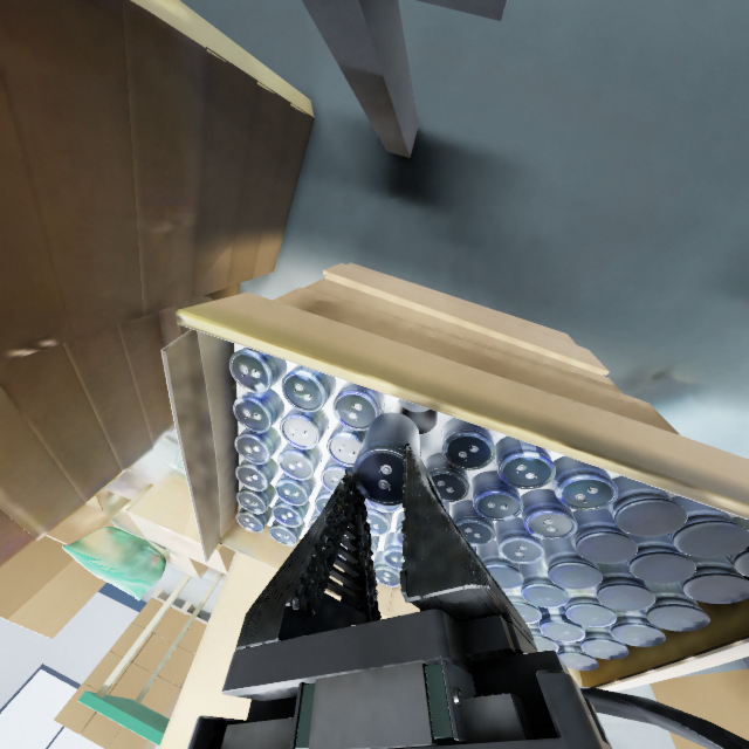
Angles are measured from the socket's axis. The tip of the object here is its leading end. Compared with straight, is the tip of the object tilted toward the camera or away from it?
The tip is tilted 12.8° away from the camera.
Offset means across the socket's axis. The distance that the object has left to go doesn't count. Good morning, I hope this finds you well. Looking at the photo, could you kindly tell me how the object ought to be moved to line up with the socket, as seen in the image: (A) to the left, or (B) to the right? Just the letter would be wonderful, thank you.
B
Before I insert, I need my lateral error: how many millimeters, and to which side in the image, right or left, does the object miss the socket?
13.1 mm, left
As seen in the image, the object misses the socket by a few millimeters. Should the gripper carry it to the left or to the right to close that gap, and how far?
To the right, 13.1 mm
